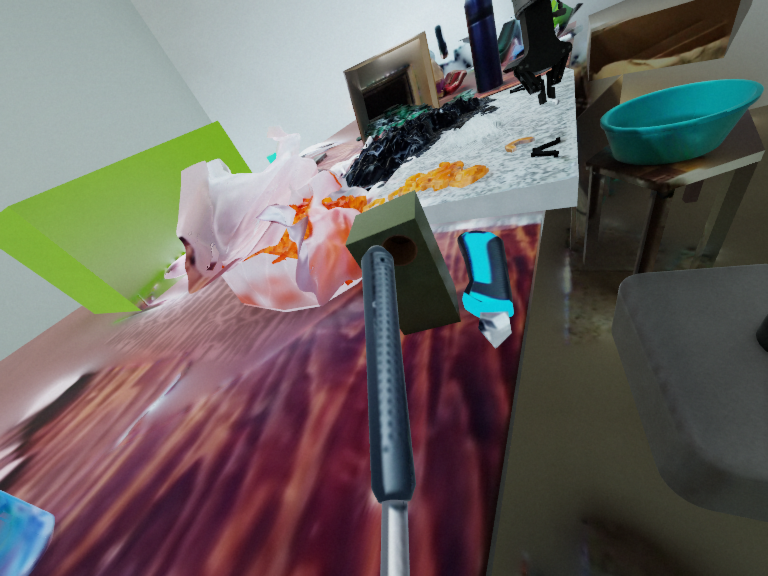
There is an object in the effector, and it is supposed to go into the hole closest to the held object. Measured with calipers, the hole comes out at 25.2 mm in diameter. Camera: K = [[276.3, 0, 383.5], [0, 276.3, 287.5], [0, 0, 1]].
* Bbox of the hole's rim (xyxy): [381, 235, 416, 264]
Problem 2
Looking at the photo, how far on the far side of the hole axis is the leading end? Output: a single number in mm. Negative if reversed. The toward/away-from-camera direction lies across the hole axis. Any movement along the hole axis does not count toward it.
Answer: +1.9
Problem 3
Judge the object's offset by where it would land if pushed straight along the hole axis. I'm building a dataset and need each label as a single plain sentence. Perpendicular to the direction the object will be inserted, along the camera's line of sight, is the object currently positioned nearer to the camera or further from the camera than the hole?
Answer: It is positioned further from the camera.
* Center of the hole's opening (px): (398, 250)
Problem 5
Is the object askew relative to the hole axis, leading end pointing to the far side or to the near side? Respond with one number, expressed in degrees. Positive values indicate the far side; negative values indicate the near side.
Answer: -4.7
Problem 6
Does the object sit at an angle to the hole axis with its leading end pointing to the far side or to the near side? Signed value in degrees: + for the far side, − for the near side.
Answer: -4.7
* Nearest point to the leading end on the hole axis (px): (398, 253)
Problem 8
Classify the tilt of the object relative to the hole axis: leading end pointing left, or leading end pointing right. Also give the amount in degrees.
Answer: Left, 7.6°
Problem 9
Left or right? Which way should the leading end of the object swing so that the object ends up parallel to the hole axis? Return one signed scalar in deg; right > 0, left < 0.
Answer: +7.6
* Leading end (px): (376, 252)
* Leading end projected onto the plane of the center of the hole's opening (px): (377, 250)
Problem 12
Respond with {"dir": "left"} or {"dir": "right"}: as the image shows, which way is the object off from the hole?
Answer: {"dir": "left"}
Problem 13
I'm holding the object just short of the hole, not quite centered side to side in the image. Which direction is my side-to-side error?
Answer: Leftward.
